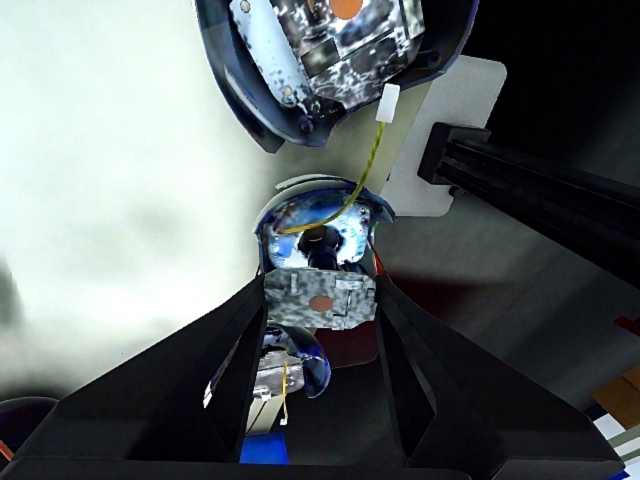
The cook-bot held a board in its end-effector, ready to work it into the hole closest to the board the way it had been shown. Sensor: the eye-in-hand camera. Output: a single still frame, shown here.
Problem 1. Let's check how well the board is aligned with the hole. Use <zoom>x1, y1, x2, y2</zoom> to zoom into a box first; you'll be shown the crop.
<zoom>280, 210, 410, 340</zoom>
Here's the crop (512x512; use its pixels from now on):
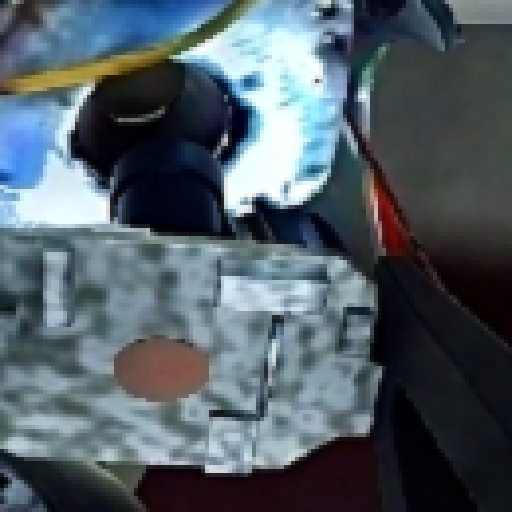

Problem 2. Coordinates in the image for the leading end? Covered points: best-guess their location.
[168, 180]

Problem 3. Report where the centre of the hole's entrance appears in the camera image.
[153, 128]

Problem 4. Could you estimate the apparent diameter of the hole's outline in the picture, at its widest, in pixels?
159

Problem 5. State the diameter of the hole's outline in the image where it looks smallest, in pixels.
128

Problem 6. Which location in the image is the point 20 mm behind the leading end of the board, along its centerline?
[164, 284]

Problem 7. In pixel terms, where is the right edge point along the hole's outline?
[229, 103]

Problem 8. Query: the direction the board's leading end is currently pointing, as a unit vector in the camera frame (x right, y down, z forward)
[0.04, -0.59, 0.80]

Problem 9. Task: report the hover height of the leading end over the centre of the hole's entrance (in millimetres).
10.7

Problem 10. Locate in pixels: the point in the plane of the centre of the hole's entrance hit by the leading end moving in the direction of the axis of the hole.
[154, 138]

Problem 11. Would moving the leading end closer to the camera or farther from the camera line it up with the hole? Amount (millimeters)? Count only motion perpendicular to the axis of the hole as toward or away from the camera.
1.8 mm closer

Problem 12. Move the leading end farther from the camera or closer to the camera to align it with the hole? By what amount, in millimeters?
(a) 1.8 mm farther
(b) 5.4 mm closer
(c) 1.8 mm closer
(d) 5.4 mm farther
c

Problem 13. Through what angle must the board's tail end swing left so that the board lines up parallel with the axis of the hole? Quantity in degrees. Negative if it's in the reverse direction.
-13

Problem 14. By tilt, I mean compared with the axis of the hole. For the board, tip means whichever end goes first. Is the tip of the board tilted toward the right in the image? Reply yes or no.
yes
